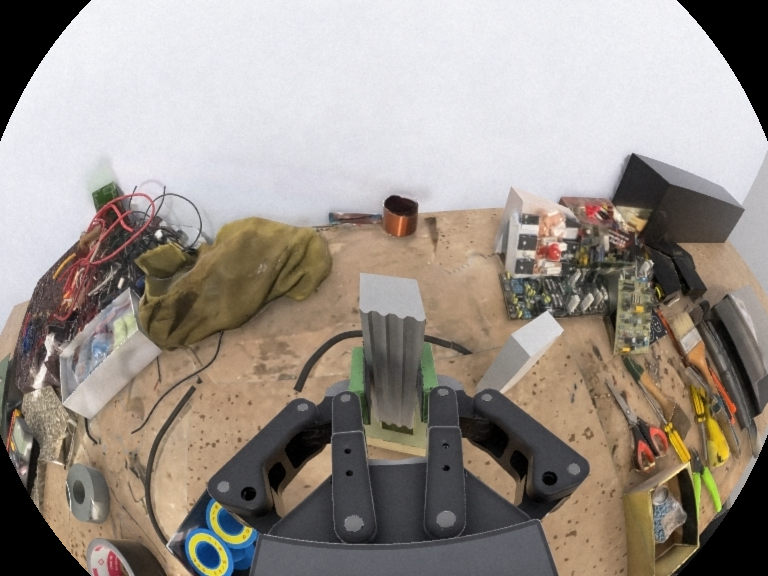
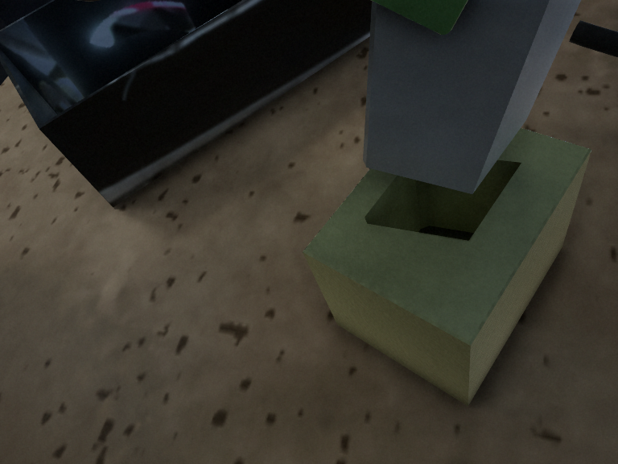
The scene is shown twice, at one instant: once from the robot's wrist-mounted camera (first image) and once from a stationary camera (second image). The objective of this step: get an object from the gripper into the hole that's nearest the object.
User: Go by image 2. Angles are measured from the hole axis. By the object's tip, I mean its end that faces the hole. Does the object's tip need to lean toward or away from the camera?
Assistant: It needs to lean toward the camera.

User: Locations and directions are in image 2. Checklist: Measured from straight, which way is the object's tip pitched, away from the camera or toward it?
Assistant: The tip is pitched 3.6° away from the camera.

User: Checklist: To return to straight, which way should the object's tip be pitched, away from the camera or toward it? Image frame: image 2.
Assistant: The tip should be pitched 3.6° toward the camera.

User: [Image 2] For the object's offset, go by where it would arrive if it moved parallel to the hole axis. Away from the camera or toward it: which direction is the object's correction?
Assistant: Toward the camera.

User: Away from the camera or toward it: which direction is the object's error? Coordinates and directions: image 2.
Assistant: Away from the camera.

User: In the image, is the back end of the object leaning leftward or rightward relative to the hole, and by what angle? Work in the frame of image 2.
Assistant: Rightward, 11.0°

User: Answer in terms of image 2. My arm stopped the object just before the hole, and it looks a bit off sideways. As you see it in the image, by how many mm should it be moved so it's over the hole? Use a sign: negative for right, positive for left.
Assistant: +1 mm

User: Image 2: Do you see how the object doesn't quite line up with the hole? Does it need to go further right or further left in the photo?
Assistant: It needs to go further left.

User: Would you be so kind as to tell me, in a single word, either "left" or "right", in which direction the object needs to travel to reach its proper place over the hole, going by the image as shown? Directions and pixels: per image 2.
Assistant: left
